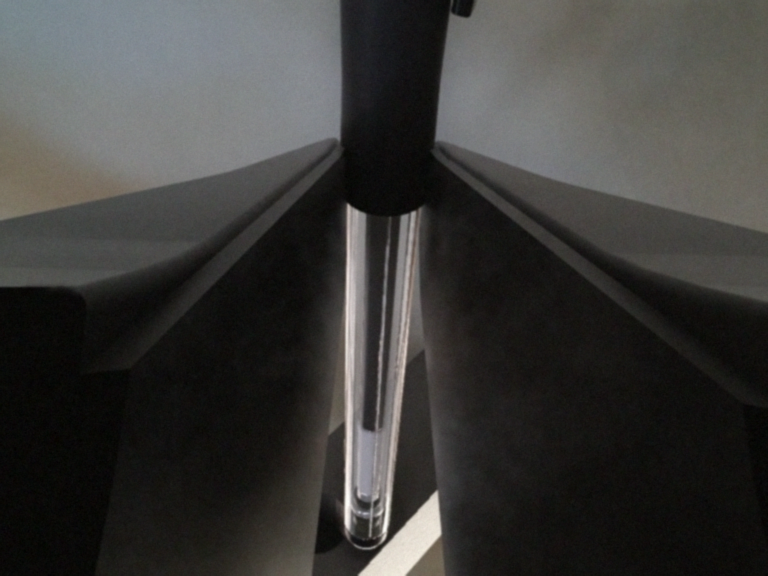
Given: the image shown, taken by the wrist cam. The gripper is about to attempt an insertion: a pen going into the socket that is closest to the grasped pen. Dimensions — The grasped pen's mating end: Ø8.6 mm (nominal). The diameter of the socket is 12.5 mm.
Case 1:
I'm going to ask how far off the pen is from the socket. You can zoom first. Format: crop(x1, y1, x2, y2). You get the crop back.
crop(260, 276, 560, 576)
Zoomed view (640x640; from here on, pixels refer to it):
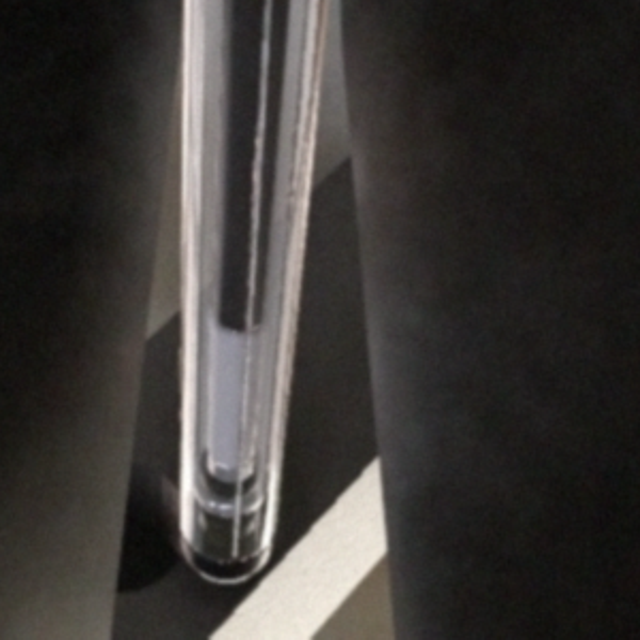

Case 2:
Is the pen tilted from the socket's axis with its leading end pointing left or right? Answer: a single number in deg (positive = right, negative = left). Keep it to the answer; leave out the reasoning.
1

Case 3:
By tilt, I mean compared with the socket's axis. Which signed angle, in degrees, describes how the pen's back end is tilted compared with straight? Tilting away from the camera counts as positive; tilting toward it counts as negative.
+5°

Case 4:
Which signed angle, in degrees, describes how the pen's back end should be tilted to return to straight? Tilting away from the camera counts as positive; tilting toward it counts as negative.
-5°

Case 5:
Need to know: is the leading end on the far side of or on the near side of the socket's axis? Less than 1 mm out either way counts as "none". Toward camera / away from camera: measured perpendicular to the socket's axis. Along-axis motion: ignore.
Near side

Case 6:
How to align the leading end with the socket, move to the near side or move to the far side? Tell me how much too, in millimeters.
Far side, 2.5 mm

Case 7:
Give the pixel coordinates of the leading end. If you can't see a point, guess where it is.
(226, 545)

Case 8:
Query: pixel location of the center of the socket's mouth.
(120, 525)

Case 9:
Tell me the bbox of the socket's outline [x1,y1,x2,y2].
[52, 462, 187, 592]

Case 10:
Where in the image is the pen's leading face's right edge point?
(271, 546)

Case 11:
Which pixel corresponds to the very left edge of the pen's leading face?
(181, 545)

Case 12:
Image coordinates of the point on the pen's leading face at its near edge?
(226, 589)

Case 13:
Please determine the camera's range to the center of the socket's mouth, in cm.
15.1 cm

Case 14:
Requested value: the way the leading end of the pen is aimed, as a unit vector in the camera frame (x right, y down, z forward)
[-0.04, 0.72, 0.69]

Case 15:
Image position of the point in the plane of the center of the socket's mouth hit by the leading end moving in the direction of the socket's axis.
(225, 553)
